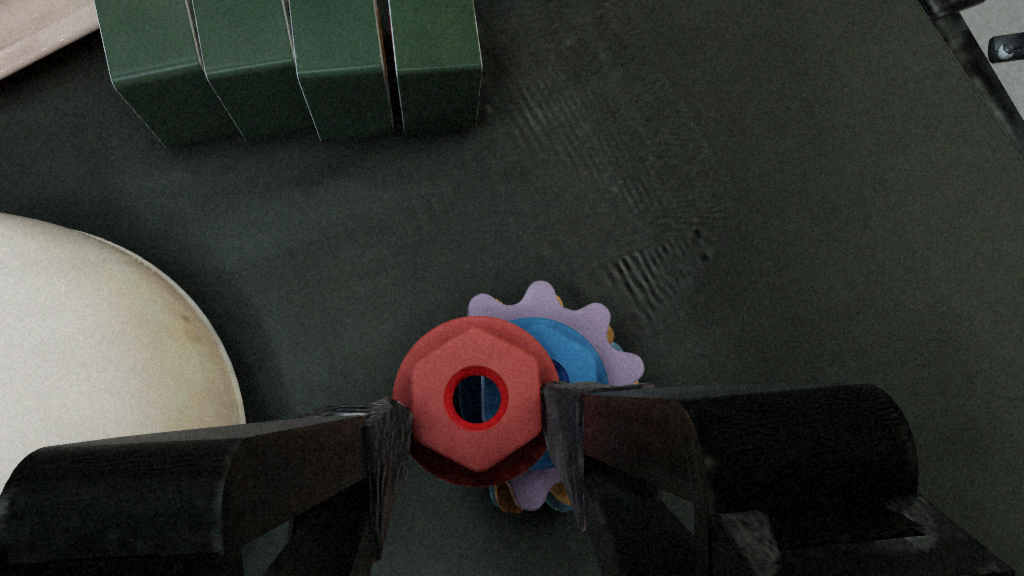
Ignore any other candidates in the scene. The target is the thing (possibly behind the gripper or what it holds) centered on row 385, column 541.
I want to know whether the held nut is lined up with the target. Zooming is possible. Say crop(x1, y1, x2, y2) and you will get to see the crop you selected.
crop(280, 116, 740, 576)
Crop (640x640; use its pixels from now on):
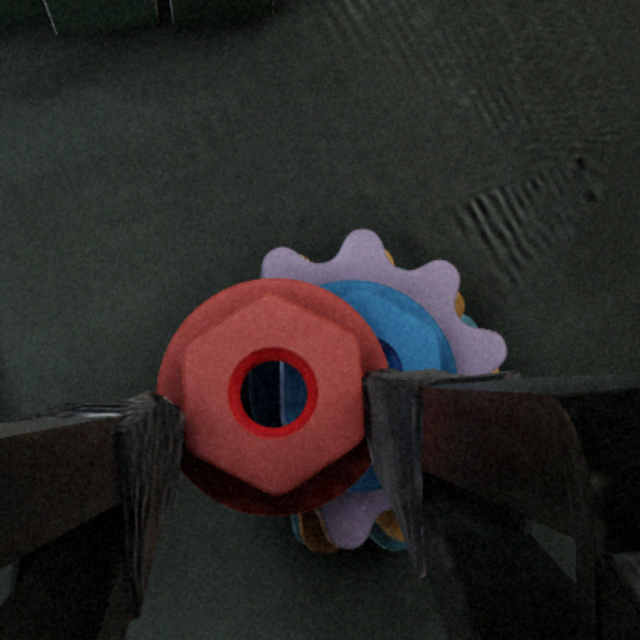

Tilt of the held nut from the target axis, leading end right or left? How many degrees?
right, 3 degrees

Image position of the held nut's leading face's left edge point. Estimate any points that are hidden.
(157, 394)

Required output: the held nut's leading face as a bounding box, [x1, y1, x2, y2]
[157, 279, 391, 515]

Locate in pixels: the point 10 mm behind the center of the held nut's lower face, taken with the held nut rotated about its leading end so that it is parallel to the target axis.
(277, 388)

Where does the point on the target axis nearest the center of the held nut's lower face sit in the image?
(366, 372)

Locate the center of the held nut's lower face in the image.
(274, 394)

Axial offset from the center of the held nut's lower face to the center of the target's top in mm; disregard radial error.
Unclear when looking along the axis: roughly 0 to 14 mm. A look from the side would settle it.

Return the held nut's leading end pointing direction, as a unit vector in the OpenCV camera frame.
[-0.03, 0.17, 0.98]

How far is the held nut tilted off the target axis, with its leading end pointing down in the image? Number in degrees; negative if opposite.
-4

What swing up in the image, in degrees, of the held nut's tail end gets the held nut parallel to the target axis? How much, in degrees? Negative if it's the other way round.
4

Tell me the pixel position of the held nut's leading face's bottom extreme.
(273, 515)

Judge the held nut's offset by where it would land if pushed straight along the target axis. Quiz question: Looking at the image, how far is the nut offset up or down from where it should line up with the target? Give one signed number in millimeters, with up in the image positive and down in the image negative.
-3.5 mm

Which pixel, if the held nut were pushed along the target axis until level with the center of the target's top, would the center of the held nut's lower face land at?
(274, 396)

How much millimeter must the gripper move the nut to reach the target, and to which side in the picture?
13.7 mm to the right

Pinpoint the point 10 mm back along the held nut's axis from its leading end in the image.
(273, 393)

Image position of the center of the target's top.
(364, 374)
